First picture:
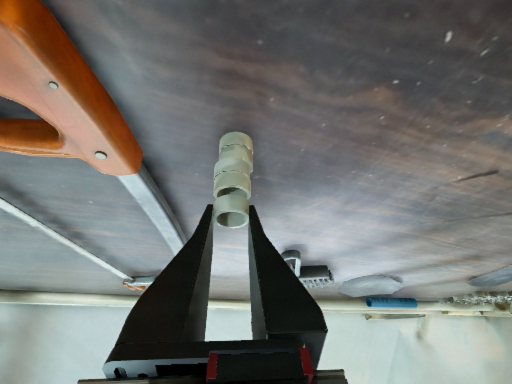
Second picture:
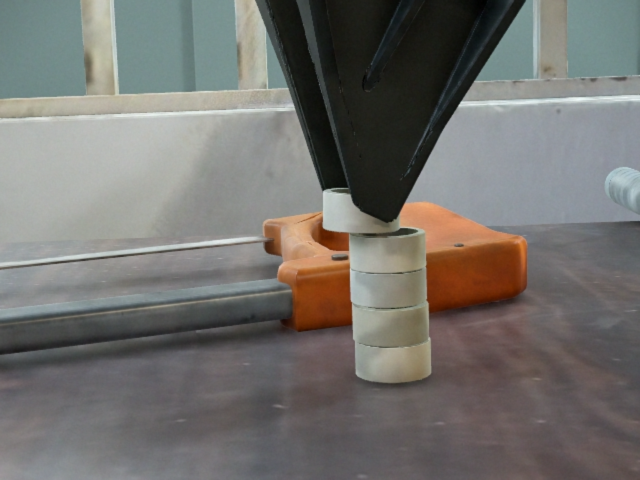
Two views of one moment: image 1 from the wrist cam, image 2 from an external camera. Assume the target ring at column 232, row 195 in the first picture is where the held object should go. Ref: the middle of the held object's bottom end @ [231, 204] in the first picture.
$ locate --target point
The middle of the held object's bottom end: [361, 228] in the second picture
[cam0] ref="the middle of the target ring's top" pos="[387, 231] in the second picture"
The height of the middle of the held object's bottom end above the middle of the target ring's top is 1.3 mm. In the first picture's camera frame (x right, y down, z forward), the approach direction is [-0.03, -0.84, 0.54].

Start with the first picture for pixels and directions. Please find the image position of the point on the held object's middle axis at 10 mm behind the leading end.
[231, 219]
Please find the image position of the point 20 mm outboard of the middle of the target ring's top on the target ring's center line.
[231, 227]
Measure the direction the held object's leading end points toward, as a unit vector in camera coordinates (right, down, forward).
[-0.03, -0.81, 0.58]
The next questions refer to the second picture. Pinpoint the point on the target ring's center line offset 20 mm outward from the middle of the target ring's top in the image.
[385, 159]
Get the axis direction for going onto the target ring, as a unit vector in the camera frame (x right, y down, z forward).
[0.03, 0.99, 0.15]
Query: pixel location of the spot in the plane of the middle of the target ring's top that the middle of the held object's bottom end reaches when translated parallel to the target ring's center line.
[361, 233]
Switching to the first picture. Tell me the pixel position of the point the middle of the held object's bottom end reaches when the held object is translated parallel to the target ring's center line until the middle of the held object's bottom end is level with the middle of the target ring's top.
[231, 202]
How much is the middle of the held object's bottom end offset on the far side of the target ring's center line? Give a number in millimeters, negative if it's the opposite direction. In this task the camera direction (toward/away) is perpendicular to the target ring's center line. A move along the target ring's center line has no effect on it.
7.6
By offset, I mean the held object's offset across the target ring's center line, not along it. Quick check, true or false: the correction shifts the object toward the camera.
True
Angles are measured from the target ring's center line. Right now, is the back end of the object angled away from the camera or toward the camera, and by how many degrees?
Toward the camera, 3 degrees
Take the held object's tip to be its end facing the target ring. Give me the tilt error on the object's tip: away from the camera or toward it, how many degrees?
Away from the camera, 3°
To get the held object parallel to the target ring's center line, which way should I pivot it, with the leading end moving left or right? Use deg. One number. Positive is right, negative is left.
0
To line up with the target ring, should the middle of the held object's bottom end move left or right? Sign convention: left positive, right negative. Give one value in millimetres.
-0.1
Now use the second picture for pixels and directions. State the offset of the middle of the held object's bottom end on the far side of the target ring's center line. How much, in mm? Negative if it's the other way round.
-2.4
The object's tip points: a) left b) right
a
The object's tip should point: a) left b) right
b
